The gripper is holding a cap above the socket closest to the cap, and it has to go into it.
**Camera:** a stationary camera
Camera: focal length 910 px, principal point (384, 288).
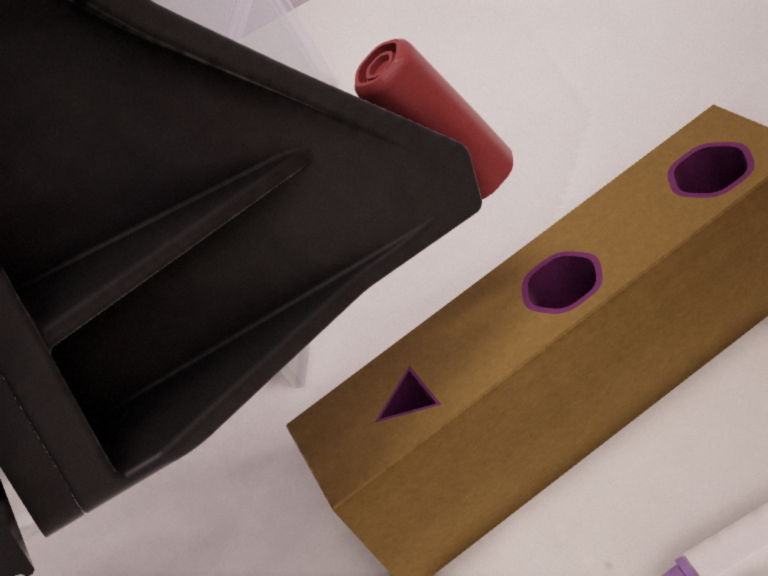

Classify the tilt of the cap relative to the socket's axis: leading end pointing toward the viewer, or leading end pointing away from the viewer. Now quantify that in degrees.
away, 1°
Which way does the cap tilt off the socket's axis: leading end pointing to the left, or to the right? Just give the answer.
right
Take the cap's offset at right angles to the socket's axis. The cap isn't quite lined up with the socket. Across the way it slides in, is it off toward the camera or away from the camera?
away
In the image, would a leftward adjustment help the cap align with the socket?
No
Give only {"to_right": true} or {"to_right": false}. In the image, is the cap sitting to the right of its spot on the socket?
{"to_right": false}
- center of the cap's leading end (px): (486, 175)
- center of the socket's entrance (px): (561, 281)
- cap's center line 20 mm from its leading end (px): (417, 104)
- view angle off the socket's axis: 48°
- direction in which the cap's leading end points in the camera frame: [0.64, 0.53, 0.56]
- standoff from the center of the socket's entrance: 29.2 mm
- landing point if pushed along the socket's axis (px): (541, 283)
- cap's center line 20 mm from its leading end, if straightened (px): (441, 86)
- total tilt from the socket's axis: 14°
